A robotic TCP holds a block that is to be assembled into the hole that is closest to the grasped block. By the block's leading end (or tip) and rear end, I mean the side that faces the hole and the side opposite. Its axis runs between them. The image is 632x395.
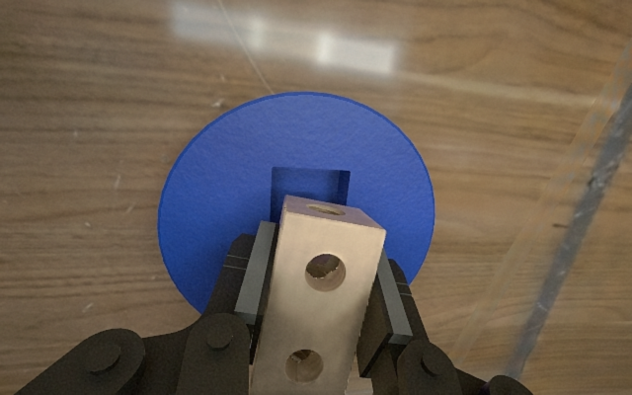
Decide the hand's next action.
Swing the block's rear end 10° away from the viewer, pivoting on its leading end. Roll it 8° anticlockwise, as seen from its rear end. Move the block 2.8 mm to the right and 7.2 mm toward the viewer. Then guide it straight in.

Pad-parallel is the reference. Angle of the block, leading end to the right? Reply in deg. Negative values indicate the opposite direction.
0

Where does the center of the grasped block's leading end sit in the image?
[307, 275]

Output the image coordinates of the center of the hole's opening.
[306, 238]

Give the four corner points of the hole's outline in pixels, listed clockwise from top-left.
[271, 166], [350, 170], [333, 297], [266, 298]

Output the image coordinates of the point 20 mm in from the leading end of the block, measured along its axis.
[311, 302]

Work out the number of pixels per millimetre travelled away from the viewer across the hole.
2.0

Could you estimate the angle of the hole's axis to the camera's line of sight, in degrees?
29°

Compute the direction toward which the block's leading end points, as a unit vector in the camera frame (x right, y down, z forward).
[-0.10, -0.17, 0.98]

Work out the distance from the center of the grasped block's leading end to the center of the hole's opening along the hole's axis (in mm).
16.3 mm

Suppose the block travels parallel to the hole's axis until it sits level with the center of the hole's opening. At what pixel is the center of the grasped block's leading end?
[303, 254]

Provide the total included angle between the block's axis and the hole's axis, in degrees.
10°
